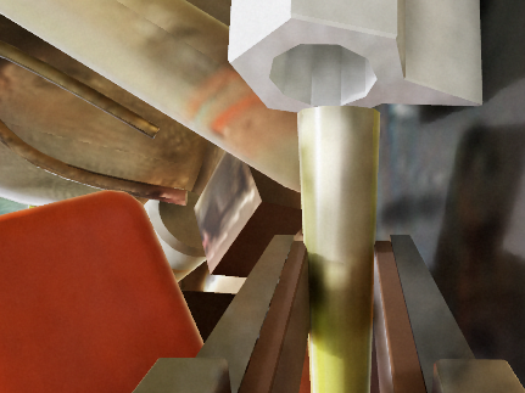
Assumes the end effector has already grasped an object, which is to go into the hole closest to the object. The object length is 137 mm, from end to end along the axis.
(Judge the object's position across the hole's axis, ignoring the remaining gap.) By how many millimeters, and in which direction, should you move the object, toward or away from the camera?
2 mm away from the camera
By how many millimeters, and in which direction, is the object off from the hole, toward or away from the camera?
2 mm toward the camera
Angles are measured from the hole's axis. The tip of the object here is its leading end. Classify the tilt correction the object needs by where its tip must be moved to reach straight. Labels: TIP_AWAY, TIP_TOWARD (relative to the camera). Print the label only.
TIP_AWAY
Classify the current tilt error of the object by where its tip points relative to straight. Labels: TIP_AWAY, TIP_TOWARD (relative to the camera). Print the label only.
TIP_TOWARD
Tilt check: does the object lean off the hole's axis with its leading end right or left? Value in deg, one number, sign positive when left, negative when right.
2.0
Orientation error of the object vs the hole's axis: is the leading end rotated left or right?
Left
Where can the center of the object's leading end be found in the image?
(338, 113)
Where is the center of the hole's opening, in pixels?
(322, 78)
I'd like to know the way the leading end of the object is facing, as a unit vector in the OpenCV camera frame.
[-0.01, -0.99, -0.17]
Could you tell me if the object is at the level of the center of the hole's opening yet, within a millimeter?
No
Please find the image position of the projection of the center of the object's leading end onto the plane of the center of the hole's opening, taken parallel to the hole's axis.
(339, 71)
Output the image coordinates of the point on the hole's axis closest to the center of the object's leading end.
(321, 118)
